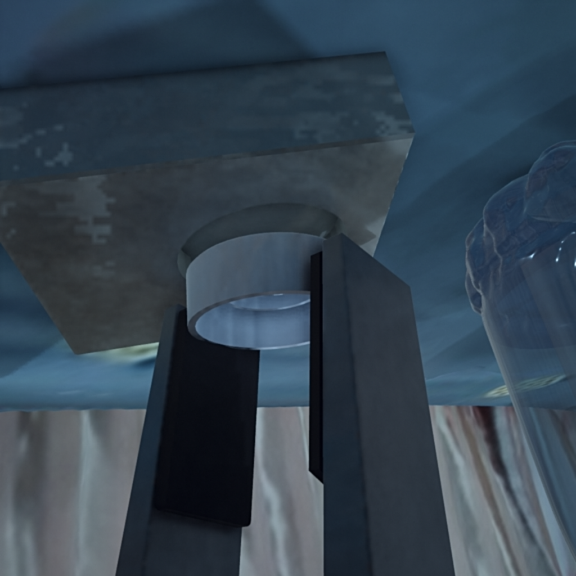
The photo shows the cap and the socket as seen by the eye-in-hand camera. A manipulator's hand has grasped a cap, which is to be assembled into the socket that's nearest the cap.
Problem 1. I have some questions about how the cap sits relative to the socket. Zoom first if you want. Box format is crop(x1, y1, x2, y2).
crop(130, 100, 470, 440)
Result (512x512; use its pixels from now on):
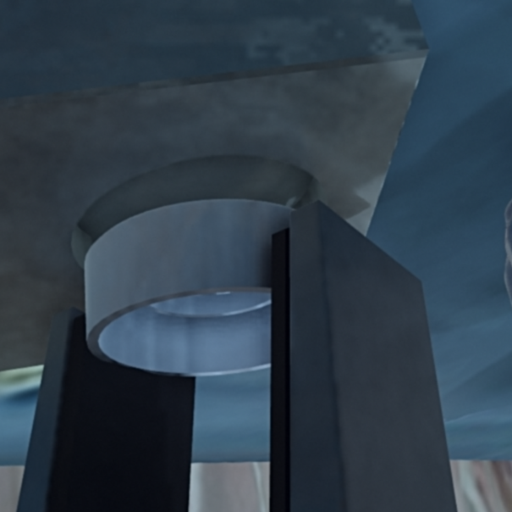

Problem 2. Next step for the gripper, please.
Swing the cap's tail end 6 degrees right and 4 degrees closer to the camera, pivoting on its leading end. Move the cap 1 mm closer to the camera. Then push it straight in.
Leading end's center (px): [210, 254]
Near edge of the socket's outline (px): [186, 159]
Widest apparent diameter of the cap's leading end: 250 px
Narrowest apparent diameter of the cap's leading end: 103 px
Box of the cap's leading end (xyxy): [84, 195, 333, 300]
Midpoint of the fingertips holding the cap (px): [230, 305]
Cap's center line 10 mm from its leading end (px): [215, 322]
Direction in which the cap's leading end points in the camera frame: [-0.09, -0.92, 0.38]
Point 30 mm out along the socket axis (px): [243, 436]
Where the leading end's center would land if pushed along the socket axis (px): [205, 233]
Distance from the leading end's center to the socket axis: 1 mm
